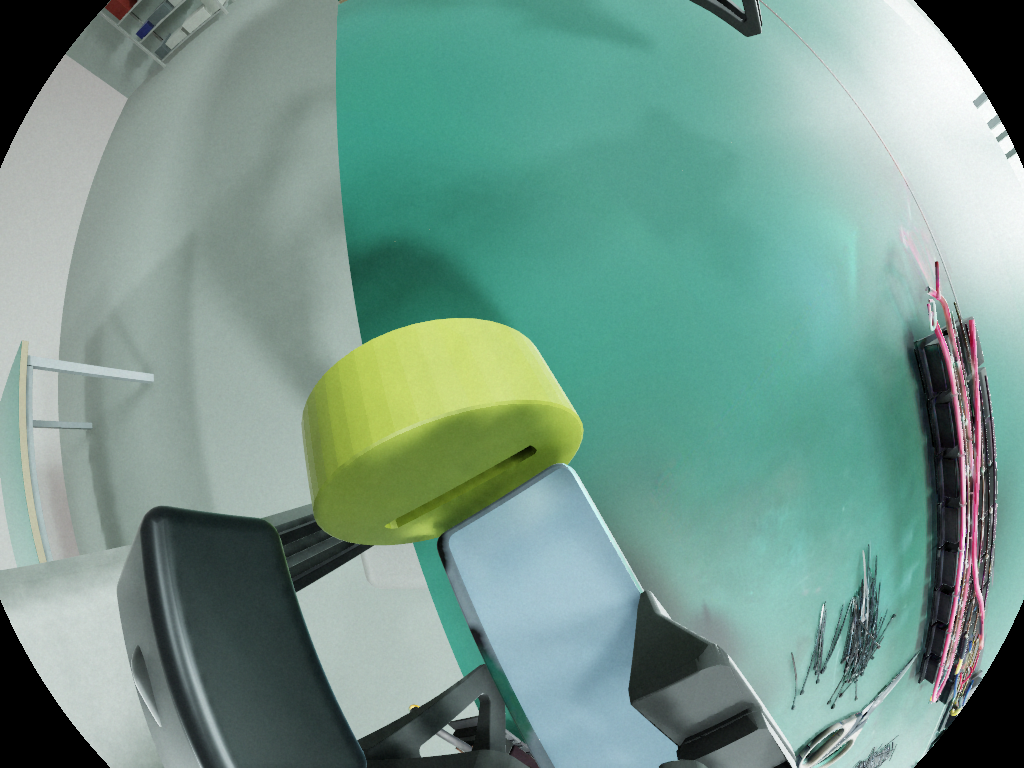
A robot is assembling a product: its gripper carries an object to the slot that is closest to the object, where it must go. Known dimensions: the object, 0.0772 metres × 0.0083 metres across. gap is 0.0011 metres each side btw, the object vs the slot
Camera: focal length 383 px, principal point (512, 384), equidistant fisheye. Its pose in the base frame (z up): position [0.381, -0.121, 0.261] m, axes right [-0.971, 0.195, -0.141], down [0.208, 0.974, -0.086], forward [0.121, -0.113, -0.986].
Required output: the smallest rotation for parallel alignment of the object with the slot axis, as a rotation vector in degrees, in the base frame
[0, 0, -1]
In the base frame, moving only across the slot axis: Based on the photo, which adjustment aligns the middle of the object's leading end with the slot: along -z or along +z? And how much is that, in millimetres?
+z, 13 mm
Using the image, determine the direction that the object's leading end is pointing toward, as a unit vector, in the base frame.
[0.31, -0.85, -0.42]
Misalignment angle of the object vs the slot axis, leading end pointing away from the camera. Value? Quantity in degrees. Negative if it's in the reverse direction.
1
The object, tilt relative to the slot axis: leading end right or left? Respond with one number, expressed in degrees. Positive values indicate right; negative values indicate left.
-1
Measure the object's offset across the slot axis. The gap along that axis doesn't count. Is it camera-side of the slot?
No.
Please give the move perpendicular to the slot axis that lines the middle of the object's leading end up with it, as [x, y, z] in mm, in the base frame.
[12.0, -2.1, 12.9]
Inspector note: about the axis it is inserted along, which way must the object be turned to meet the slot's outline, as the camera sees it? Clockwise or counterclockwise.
clockwise
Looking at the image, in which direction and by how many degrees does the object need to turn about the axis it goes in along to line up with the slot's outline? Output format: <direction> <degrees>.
clockwise 8
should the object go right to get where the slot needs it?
no
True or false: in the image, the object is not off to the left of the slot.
True
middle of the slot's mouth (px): (456, 492)
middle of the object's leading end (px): (495, 502)
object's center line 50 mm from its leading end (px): (543, 601)
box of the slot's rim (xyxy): [385, 446, 535, 528]
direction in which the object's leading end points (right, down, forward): [-0.41, -0.73, 0.55]
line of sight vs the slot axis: 69 degrees
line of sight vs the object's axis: 71 degrees
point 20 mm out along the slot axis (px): (472, 533)
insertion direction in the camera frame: [-0.39, -0.74, 0.54]
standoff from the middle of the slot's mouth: 8 mm
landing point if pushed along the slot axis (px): (489, 487)
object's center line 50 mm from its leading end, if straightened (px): (541, 602)
